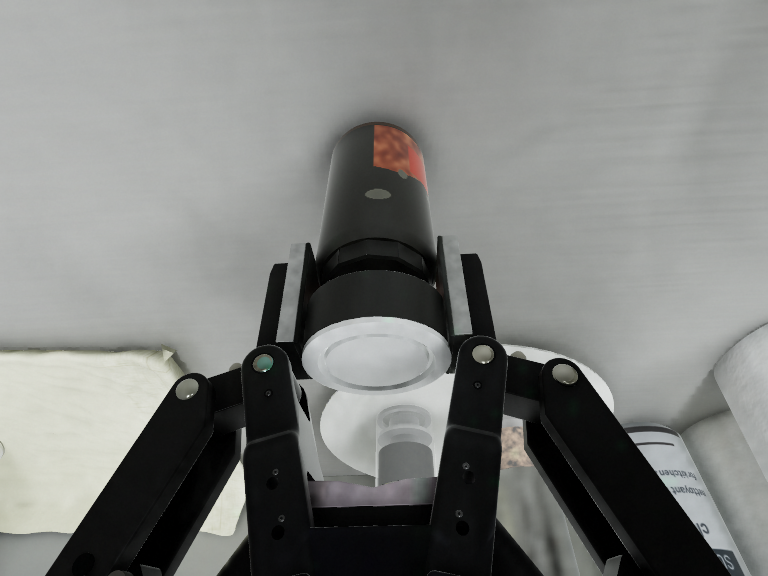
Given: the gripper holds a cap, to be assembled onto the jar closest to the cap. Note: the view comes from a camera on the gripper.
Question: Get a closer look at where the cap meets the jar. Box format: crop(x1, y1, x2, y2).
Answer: crop(270, 200, 500, 430)
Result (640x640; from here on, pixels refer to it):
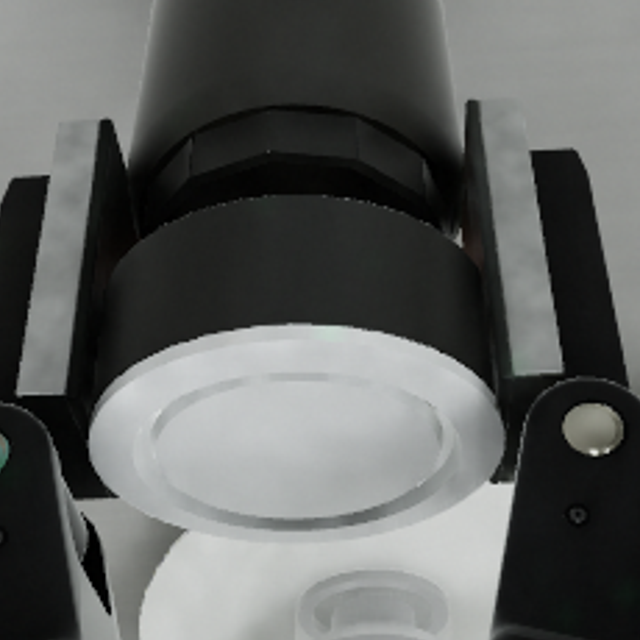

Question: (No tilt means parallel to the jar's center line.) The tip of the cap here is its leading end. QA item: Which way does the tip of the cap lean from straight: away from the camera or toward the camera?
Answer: The tip leans 6.5° toward the camera.

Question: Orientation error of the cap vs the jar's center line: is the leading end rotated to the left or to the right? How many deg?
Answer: left, 0.9°

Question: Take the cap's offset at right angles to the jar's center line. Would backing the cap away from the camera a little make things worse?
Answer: No
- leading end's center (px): (296, 318)
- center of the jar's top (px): (295, 269)
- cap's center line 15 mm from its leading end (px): (297, 441)
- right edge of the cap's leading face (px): (487, 317)
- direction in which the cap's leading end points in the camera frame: [-0.02, -0.79, 0.62]
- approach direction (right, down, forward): [0.00, -0.71, 0.70]
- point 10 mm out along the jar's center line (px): (295, 336)
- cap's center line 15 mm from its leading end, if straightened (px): (294, 432)
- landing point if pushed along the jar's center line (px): (296, 258)
